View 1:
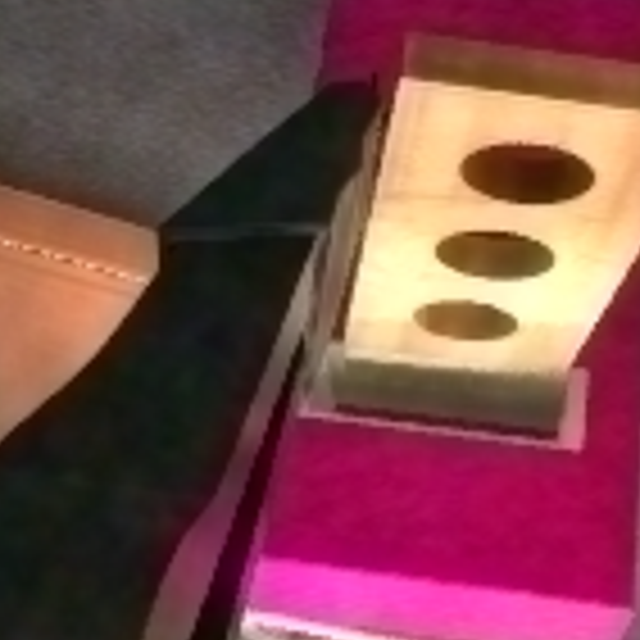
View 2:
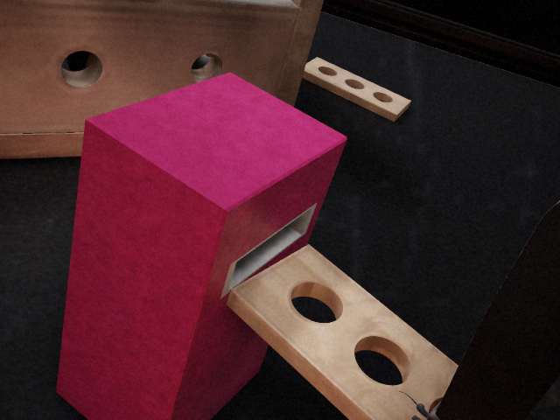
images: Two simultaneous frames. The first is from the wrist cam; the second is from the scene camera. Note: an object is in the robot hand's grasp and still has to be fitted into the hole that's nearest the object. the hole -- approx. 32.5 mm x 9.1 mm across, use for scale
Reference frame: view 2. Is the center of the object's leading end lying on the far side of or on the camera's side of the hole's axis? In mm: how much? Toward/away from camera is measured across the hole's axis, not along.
2.8 mm to the far side

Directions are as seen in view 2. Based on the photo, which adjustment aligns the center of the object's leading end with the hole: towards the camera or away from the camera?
towards

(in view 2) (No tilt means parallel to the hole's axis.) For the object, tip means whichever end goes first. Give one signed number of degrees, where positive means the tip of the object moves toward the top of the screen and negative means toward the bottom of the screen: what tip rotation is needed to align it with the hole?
-7

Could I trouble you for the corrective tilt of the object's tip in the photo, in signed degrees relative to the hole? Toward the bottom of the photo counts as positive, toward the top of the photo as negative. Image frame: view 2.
+7°

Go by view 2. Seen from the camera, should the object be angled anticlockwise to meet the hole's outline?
No

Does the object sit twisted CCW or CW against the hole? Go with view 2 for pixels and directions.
It sits twisted 2° CCW.

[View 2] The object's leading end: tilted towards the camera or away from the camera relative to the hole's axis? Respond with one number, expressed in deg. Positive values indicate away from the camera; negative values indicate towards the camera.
5

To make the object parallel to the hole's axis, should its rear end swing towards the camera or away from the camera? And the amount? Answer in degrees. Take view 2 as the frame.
5 deg away
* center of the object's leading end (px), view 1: (454, 343)
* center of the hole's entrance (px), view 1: (438, 391)
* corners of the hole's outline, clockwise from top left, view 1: (319, 342), (568, 373), (562, 443), (307, 410)
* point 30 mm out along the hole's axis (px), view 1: (434, 307)
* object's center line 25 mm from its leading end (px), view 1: (484, 267)
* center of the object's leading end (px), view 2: (269, 272)
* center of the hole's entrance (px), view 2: (272, 247)
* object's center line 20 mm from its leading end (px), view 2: (330, 325)
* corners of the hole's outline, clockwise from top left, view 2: (236, 261), (311, 207), (301, 235), (227, 292)
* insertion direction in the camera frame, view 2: [-0.80, -0.50, 0.33]
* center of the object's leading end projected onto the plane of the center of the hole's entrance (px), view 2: (262, 268)
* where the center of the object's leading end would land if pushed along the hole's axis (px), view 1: (455, 348)

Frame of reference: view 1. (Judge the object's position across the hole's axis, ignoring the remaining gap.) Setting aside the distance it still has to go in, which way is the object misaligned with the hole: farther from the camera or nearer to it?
Farther

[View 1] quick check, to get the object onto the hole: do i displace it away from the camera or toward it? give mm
toward the camera, 5.7 mm

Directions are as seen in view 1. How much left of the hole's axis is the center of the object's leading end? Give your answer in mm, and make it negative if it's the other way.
-2.3

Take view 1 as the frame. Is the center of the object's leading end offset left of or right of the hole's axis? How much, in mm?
2.3 mm right
